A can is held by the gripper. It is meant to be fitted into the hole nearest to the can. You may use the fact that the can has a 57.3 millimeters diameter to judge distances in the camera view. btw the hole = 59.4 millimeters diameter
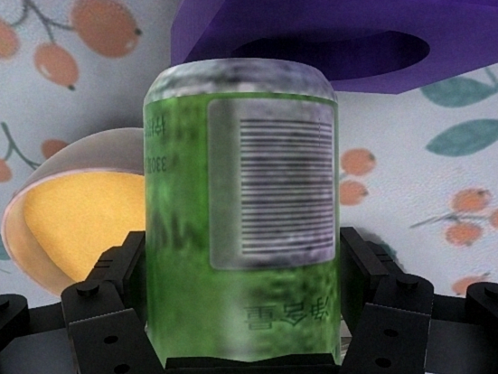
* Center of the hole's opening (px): (325, 60)
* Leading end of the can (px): (240, 78)
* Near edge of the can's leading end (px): (231, 56)
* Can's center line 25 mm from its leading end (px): (241, 162)
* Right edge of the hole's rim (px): (425, 57)
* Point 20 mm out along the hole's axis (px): (325, 125)
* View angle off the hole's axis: 75°
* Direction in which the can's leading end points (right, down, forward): [-0.01, -1.00, -0.02]
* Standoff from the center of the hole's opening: 6 mm
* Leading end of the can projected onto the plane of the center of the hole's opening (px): (240, 58)
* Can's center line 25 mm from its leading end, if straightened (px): (241, 162)
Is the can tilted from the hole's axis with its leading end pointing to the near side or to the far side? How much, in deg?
1° to the near side
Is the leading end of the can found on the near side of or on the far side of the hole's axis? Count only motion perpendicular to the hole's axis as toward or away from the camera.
Near side
